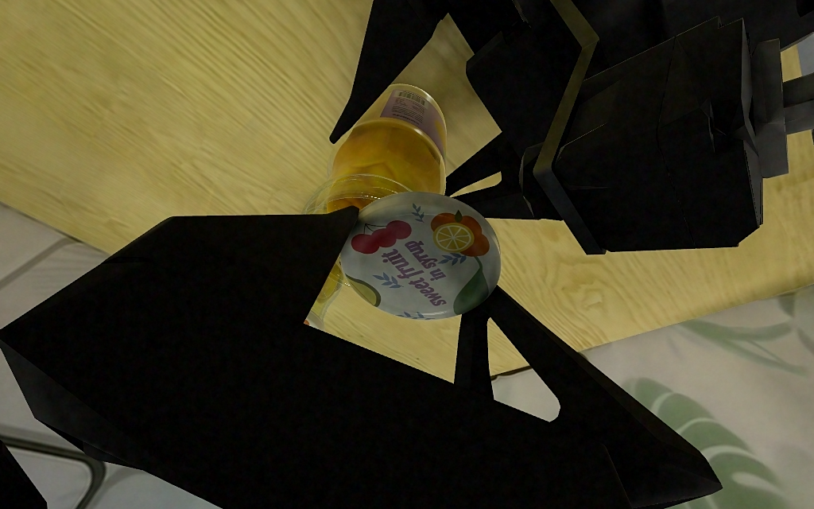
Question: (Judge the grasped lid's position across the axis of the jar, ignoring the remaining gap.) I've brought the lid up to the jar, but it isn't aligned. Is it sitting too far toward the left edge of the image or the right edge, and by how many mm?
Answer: The right edge, 21.4 mm
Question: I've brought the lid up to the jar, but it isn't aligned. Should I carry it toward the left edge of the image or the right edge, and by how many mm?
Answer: The left edge, 21.4 mm
